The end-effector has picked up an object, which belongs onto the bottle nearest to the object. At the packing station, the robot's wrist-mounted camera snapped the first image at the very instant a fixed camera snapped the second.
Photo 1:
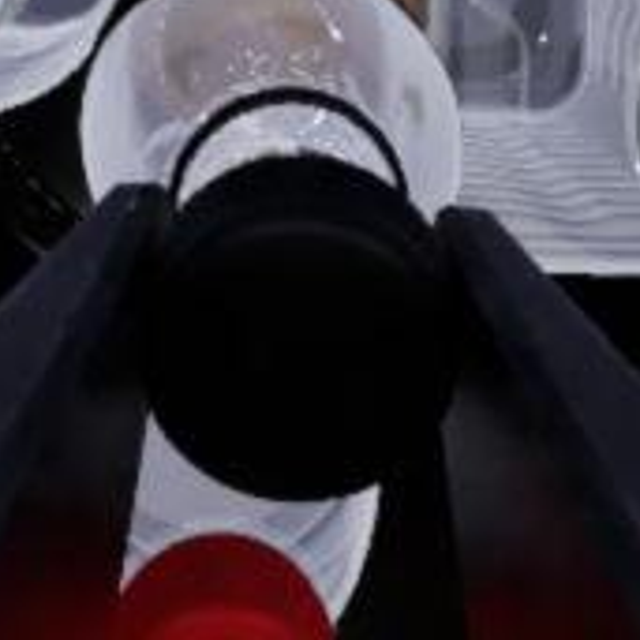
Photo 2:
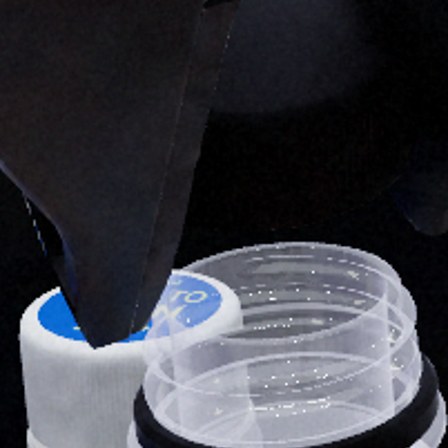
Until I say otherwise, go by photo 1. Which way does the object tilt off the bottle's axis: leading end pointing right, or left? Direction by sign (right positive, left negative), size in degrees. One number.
+6
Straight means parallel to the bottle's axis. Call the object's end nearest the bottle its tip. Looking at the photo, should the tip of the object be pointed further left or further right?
It should be pointed further left.
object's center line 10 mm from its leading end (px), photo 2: (253, 52)
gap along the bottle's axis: 15.7 mm
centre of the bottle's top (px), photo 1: (293, 242)
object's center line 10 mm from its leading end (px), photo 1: (298, 355)
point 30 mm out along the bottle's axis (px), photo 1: (316, 353)
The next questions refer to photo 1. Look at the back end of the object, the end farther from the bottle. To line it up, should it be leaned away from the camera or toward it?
Toward it
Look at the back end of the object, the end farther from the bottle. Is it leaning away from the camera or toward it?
Away
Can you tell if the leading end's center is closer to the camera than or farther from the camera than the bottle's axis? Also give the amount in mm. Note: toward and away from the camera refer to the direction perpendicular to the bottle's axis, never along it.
0.2 mm closer
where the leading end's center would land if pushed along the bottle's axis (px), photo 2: (271, 290)
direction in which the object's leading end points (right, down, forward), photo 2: [-0.05, 0.83, 0.56]
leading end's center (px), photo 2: (258, 142)
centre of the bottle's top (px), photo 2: (277, 289)
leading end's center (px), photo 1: (298, 292)
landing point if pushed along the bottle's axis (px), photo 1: (289, 242)
